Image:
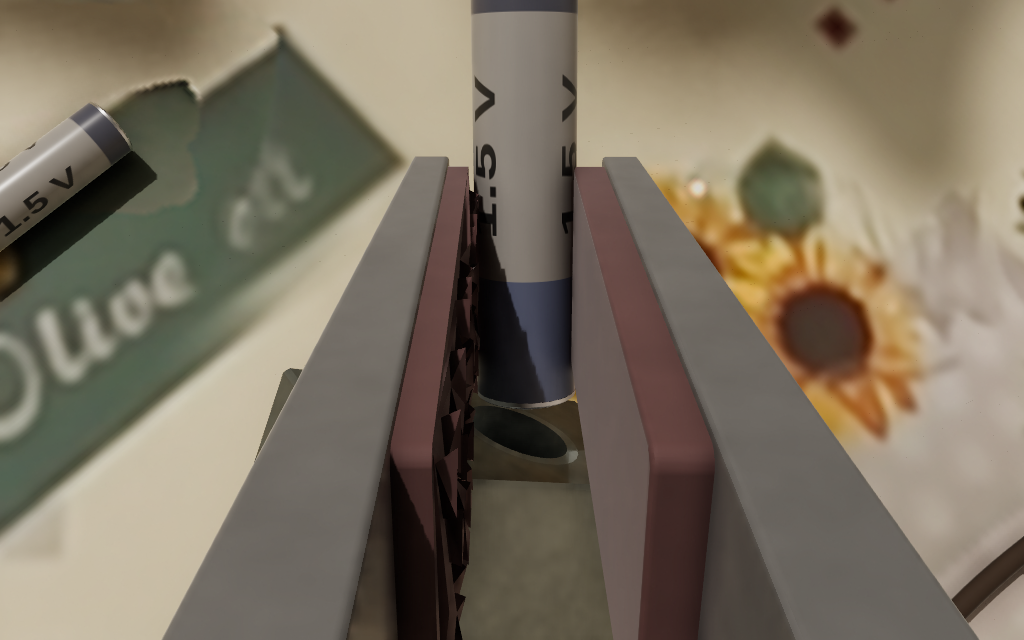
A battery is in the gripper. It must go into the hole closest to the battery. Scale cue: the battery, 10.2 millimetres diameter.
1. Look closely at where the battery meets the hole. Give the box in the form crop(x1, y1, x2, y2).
crop(350, 0, 890, 540)
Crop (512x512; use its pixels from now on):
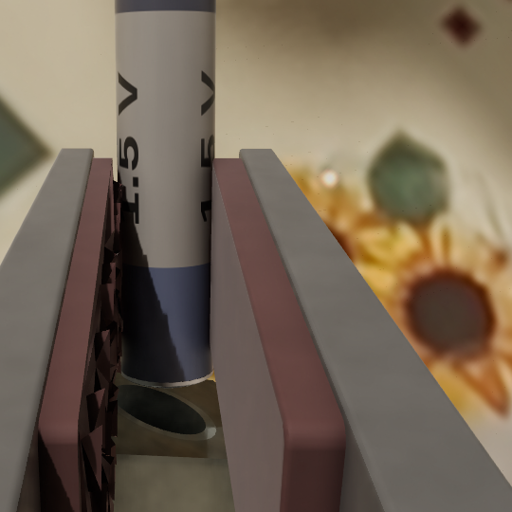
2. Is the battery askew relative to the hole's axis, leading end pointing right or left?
right
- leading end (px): (167, 383)
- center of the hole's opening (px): (158, 408)
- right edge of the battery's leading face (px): (213, 385)
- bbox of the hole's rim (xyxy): [111, 384, 205, 434]
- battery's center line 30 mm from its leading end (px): (165, 107)
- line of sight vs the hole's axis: 69.7°
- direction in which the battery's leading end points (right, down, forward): [0.01, 0.97, 0.24]
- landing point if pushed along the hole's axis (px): (157, 409)
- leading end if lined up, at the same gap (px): (168, 383)
